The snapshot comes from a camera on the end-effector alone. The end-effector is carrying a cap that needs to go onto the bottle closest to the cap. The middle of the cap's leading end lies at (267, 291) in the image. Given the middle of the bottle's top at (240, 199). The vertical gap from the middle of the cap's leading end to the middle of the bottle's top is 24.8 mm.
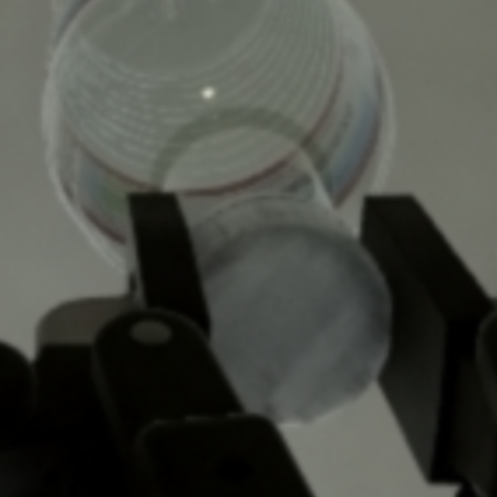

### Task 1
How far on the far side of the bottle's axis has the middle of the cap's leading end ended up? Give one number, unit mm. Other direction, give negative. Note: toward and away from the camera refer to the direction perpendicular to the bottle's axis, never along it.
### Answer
3
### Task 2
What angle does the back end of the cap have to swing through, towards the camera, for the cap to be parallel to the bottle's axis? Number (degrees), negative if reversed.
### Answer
-8
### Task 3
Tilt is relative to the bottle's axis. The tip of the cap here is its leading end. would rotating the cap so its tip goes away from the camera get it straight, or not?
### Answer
no
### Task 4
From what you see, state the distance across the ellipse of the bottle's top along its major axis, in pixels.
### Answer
190
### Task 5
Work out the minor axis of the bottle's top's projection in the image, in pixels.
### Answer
173
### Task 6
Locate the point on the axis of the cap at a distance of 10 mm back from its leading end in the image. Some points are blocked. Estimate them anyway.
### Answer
(280, 316)
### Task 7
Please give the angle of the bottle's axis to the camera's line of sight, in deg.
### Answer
24
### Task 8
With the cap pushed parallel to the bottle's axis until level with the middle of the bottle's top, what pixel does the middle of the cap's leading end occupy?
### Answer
(243, 217)
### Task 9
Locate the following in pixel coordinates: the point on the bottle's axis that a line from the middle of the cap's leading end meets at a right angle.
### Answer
(264, 270)
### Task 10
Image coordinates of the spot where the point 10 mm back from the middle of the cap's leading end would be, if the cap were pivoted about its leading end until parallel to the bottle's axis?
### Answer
(278, 326)
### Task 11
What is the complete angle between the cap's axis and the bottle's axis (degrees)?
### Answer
9
